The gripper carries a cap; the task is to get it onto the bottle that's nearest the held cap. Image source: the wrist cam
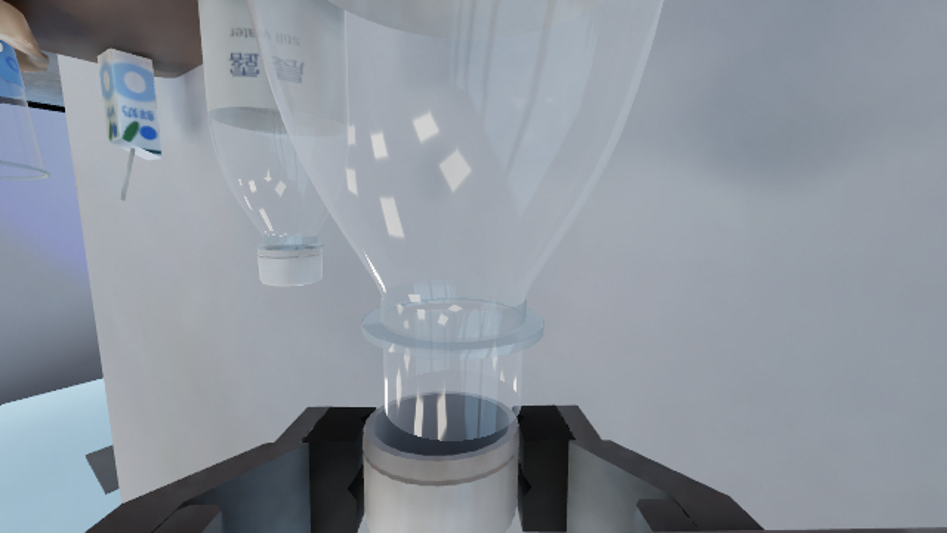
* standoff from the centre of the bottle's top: 20.5 mm

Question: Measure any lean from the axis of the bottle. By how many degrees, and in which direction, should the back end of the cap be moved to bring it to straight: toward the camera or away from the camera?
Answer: 7.1°, away from the camera

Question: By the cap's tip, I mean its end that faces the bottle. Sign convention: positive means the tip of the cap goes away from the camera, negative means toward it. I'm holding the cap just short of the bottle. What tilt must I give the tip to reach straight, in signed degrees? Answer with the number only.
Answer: -7.1
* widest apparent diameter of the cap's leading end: 156 px
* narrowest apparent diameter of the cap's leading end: 71 px
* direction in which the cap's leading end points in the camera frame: [0.01, -1.00, -0.03]
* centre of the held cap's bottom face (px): (442, 419)

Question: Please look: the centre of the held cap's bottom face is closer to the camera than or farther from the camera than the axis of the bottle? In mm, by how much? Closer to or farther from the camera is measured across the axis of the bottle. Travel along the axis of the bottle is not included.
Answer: farther, 3.1 mm
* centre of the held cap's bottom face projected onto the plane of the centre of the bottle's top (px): (443, 322)
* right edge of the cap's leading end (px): (518, 417)
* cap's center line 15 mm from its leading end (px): (442, 491)
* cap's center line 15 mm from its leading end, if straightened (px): (442, 485)
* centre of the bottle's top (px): (454, 327)
